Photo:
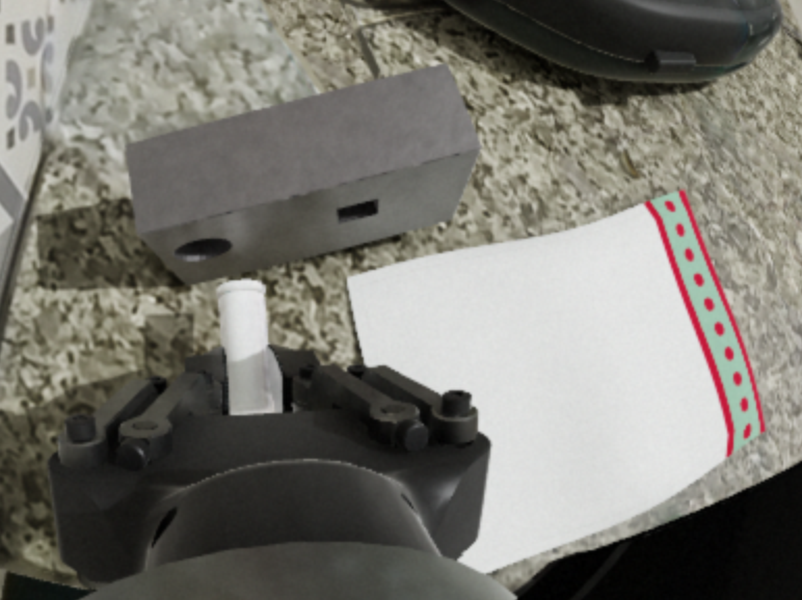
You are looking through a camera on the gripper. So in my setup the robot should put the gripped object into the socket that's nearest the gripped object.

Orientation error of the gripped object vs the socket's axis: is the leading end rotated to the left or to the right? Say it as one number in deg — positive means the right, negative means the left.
+7

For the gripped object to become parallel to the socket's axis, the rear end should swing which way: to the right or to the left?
Right

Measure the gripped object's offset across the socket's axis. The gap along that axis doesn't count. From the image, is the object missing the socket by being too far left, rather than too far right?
No

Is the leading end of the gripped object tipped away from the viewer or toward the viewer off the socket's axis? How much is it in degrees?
Away, 1°

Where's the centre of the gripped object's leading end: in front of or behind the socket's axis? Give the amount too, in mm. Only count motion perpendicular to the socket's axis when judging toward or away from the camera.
Unclear from this view: somewhere between 1.0 mm behind and 12.0 mm behind. A closer look or another angle would help.
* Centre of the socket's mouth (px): (202, 250)
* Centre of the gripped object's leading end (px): (240, 286)
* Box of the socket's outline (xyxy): [173, 238, 232, 260]
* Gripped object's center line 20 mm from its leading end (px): (244, 337)
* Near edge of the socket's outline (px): (200, 239)
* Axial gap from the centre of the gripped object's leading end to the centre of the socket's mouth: 16.4 mm
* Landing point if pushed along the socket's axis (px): (232, 247)
